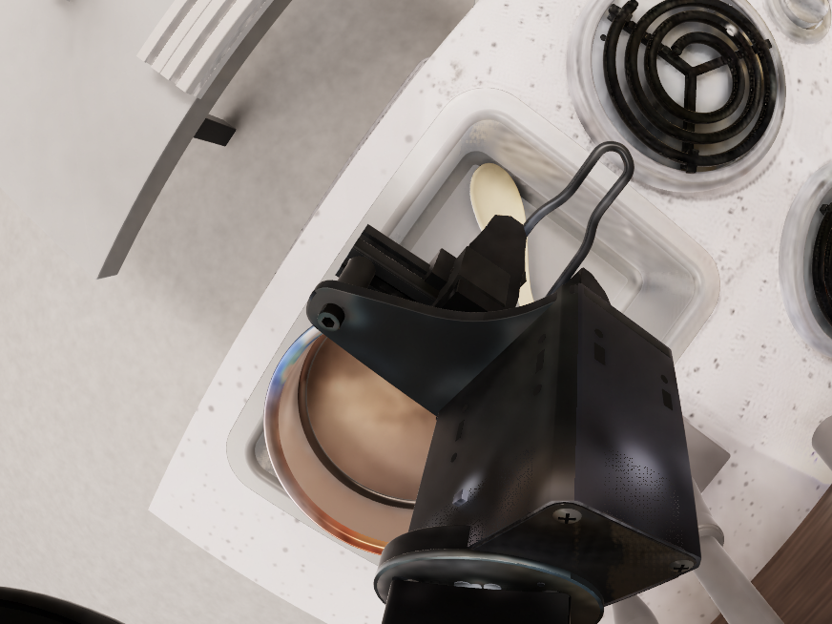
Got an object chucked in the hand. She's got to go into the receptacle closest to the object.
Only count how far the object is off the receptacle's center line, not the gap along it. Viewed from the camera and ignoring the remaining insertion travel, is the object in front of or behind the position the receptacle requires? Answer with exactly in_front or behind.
in_front
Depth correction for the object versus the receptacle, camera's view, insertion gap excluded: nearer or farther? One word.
farther
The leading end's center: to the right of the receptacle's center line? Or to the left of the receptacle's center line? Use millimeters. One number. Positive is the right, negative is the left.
-24
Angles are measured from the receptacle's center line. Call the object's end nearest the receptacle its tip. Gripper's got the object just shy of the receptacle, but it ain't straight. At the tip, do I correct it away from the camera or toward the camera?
Away
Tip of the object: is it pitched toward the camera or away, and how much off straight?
Toward, 5°
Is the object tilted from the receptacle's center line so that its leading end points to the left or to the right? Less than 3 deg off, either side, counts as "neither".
neither
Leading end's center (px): (414, 407)
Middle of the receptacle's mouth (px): (470, 378)
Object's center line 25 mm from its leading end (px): (409, 439)
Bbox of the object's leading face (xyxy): [302, 294, 530, 503]
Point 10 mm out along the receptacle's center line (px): (470, 384)
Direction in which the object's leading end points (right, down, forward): [-0.09, -0.26, 0.96]
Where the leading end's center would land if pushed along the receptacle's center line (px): (423, 350)
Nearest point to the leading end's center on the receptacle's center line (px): (480, 446)
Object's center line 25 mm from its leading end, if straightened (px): (410, 434)
